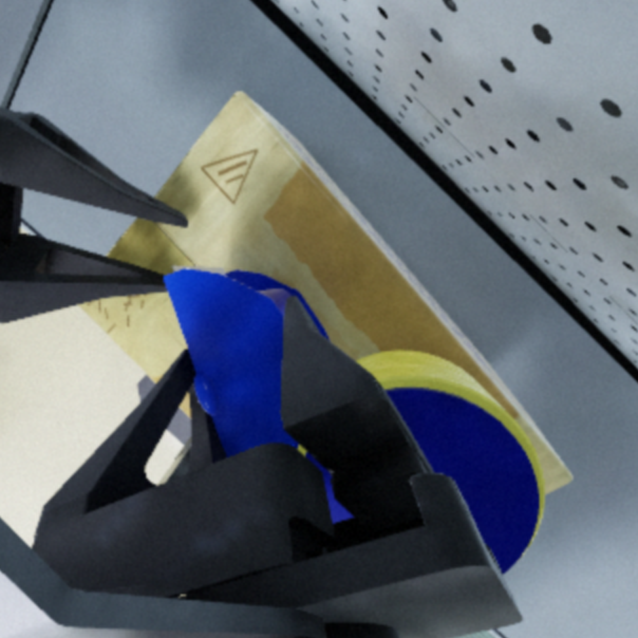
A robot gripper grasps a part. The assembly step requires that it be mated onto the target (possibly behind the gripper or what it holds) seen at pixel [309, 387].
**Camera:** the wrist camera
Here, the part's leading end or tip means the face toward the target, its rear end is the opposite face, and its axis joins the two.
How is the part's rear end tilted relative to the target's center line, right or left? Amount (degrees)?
left, 4°
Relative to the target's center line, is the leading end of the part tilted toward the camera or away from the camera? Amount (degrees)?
away, 9°
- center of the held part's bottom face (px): (306, 403)
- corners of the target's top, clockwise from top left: (240, 90), (574, 482), (354, 584), (71, 301)
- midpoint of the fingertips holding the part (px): (245, 333)
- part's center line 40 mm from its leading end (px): (291, 433)
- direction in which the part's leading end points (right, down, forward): [0.22, -0.18, 0.96]
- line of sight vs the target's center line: 27°
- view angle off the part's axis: 20°
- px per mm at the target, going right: 1.8
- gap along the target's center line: 17.7 mm
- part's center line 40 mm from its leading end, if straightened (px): (293, 448)
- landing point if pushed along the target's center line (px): (310, 387)
